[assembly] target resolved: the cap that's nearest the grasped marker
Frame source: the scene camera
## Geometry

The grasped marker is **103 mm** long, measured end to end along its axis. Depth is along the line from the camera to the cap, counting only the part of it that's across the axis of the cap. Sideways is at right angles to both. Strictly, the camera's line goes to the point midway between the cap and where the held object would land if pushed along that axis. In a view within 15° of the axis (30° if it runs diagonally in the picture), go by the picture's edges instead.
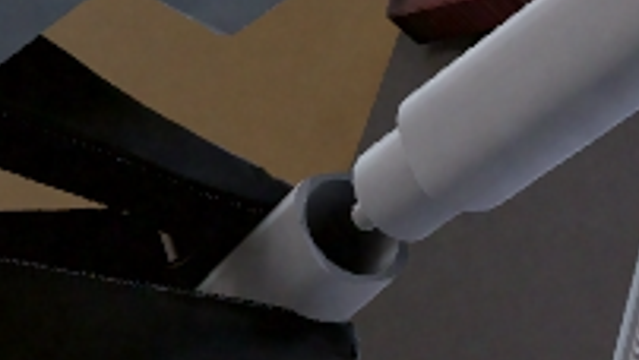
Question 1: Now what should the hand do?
Swing the grasped marker's tail end 5 deg up in the image and 3 deg toward the camera, pivoting on its leading end. Then slide it straight in.
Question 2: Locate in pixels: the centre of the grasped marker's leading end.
[358, 221]
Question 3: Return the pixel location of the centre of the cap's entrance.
[352, 227]
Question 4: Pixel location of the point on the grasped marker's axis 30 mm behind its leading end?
[548, 83]
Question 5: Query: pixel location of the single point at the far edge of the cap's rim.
[380, 200]
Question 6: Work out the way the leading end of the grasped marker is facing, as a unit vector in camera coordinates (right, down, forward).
[-0.63, 0.32, 0.70]
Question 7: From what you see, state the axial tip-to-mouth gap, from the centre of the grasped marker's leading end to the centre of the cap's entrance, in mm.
0.8 mm
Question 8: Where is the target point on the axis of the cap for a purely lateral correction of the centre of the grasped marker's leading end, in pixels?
[356, 223]
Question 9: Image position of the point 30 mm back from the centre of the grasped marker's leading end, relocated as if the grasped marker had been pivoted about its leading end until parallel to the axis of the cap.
[521, 68]
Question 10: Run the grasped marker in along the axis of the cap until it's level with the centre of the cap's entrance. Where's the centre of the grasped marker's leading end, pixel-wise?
[354, 225]
